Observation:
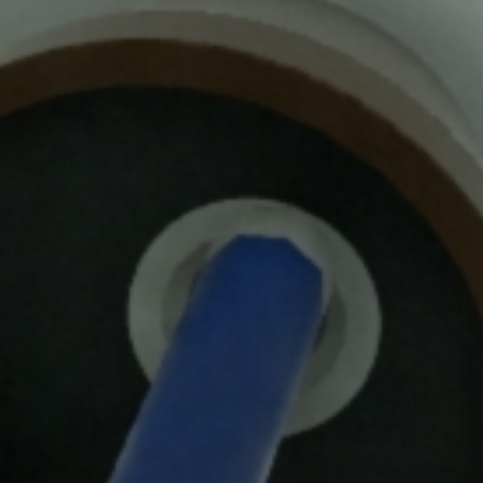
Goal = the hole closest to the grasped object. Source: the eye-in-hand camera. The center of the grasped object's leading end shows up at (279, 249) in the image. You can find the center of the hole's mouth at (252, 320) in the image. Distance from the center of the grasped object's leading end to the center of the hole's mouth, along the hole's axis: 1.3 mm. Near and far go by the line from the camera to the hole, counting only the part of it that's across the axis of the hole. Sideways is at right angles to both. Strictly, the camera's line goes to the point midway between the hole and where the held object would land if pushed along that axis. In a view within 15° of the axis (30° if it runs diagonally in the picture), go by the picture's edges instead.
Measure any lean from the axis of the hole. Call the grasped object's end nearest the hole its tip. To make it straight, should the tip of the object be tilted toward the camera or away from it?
The tip should be tilted 10.6° away from the camera.
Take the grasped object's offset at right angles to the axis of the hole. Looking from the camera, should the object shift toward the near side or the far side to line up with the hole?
Far side
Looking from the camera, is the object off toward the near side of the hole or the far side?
Near side
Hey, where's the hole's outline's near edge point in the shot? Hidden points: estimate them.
(286, 244)
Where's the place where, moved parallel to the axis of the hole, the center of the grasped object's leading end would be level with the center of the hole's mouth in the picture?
(281, 245)
